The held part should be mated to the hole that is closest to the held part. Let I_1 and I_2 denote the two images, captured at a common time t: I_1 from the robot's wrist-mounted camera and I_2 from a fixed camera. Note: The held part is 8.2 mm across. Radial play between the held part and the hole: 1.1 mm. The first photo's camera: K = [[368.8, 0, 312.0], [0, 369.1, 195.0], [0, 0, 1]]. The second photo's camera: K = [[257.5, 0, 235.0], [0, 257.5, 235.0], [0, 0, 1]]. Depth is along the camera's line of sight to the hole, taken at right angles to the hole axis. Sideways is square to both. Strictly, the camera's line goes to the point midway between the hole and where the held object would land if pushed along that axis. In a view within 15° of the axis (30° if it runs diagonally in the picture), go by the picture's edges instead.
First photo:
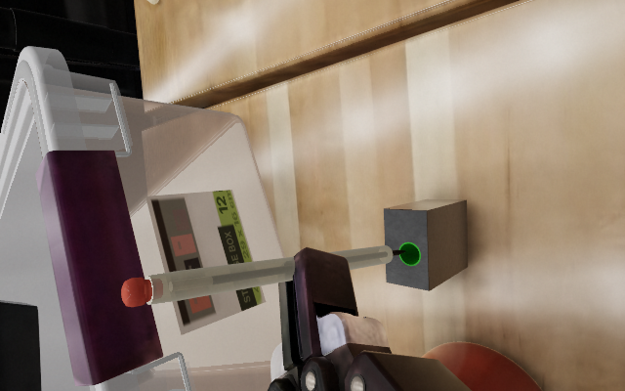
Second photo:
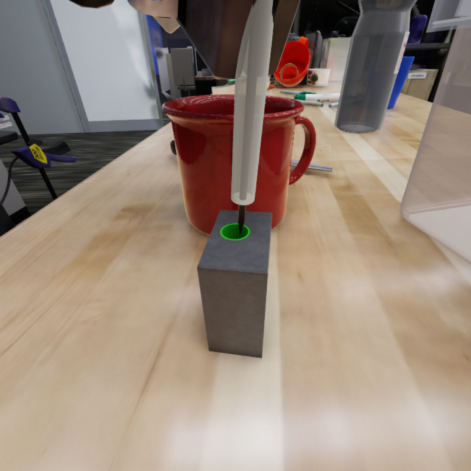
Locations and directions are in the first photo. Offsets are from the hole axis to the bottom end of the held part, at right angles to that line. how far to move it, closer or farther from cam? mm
closer, 1 mm
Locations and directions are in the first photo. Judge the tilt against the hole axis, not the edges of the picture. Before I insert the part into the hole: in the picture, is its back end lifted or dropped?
Lifted
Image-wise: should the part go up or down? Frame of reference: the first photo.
Down
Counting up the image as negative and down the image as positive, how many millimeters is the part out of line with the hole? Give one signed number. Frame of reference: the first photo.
-2 mm
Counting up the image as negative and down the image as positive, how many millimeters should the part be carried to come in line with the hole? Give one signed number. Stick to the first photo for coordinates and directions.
+2 mm
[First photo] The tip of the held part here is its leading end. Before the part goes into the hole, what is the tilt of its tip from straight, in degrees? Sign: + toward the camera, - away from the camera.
+2°
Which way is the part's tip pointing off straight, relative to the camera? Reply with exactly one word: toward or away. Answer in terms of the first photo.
toward
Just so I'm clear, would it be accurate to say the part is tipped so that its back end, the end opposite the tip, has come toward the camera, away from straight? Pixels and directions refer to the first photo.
No
